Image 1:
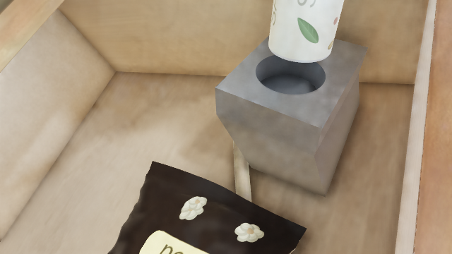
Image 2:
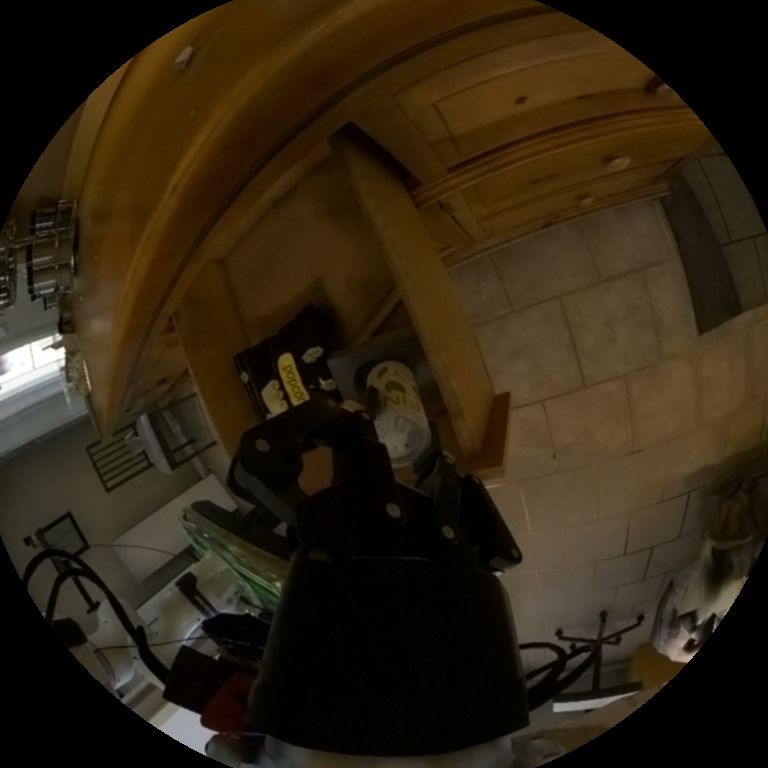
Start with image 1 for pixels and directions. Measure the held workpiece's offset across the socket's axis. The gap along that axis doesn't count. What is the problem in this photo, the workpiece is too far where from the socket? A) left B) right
B
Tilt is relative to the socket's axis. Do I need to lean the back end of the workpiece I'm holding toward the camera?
Yes.
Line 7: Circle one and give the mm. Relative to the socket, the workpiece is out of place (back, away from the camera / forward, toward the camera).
Back, away from the camera, 13.1 mm
